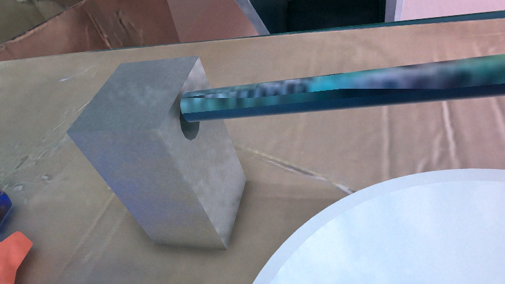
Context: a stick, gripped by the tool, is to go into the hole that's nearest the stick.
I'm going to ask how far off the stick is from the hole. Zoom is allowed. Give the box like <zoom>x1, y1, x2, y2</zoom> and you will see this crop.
<zoom>130, 30, 320, 220</zoom>
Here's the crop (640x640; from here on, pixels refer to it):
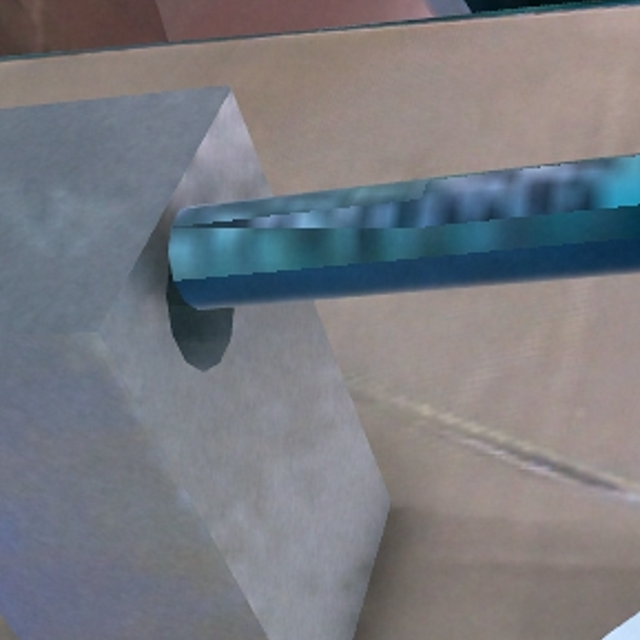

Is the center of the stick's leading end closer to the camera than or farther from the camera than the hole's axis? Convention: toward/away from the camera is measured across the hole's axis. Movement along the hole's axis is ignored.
closer

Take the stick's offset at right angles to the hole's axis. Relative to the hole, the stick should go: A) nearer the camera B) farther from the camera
B

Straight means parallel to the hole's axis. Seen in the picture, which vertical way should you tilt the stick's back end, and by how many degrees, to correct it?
Down, 2.2°
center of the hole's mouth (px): (202,299)
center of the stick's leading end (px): (195,258)
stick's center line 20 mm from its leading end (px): (382,239)
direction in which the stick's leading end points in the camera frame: [-0.94, 0.06, 0.33]
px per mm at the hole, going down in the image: 9.5
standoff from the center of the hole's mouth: 3.0 mm
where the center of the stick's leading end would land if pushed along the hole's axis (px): (168,259)
